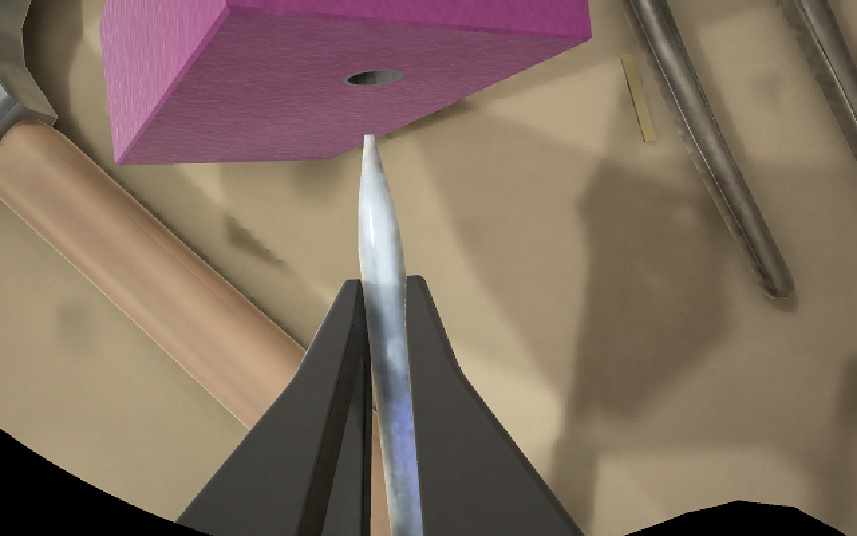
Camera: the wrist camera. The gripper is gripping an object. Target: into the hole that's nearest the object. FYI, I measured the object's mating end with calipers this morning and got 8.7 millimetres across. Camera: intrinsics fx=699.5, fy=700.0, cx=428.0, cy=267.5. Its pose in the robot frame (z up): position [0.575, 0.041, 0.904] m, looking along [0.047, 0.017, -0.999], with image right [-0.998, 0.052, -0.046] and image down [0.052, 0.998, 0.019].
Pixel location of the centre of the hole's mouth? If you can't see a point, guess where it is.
(373, 78)
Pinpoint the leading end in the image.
(368, 134)
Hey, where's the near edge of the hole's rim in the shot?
(372, 71)
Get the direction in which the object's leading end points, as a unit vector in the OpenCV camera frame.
[-0.08, -0.96, -0.28]
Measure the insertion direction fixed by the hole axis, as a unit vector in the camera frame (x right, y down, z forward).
[-0.11, -0.99, -0.01]
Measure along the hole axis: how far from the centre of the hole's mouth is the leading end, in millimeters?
9.9 mm
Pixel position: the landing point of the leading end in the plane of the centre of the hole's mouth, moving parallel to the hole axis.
(362, 82)
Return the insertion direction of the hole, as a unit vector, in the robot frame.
[0.06, -1.00, 0.00]
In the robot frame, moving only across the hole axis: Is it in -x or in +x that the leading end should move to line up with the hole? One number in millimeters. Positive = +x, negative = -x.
-2.2
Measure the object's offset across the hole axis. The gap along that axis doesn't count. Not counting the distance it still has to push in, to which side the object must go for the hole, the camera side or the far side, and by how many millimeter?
To the camera side, 2.0 mm.
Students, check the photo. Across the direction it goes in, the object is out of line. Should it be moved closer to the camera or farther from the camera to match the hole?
Closer
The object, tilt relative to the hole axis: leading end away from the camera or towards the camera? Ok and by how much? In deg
Towards, 16°
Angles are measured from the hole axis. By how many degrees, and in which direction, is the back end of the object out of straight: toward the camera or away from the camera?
16°, away from the camera
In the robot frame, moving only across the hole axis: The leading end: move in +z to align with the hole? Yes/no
Yes
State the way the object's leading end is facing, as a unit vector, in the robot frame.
[0.02, -0.96, 0.27]
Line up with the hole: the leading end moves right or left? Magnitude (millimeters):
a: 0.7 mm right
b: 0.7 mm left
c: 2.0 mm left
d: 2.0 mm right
d
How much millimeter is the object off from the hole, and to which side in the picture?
2.0 mm to the left
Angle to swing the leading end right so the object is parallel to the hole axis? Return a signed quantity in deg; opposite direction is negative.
-1
